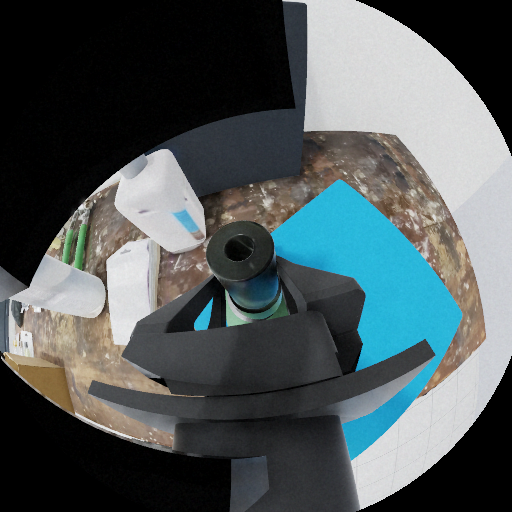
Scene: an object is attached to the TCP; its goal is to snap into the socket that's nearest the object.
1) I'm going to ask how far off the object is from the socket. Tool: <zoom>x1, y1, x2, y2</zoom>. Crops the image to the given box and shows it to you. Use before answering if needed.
<zoom>200, 240, 310, 350</zoom>
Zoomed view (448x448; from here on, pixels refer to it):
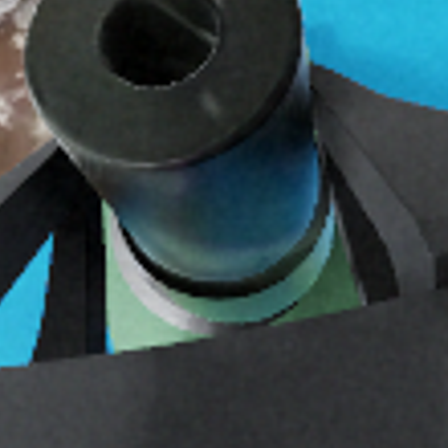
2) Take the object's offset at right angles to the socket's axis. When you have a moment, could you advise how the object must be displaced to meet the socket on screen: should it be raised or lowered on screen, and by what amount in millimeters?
Raised, 3.4 mm
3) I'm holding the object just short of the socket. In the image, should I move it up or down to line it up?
up
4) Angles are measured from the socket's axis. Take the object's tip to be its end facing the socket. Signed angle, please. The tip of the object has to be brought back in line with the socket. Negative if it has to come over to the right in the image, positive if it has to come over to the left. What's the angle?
2°
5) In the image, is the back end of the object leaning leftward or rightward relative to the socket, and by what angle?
Leftward, 2°
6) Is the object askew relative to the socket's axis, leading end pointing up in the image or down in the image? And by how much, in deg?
down, 10°
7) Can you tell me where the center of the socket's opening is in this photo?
(218, 221)
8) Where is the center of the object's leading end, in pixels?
(235, 226)
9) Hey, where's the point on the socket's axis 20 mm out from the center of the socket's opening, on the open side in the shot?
(209, 207)
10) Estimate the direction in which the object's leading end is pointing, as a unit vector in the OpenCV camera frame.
[0.13, 0.51, 0.85]
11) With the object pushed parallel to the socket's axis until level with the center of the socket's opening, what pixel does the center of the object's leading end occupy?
(240, 235)
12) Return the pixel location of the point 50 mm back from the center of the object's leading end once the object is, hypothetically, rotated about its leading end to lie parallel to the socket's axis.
(209, 181)
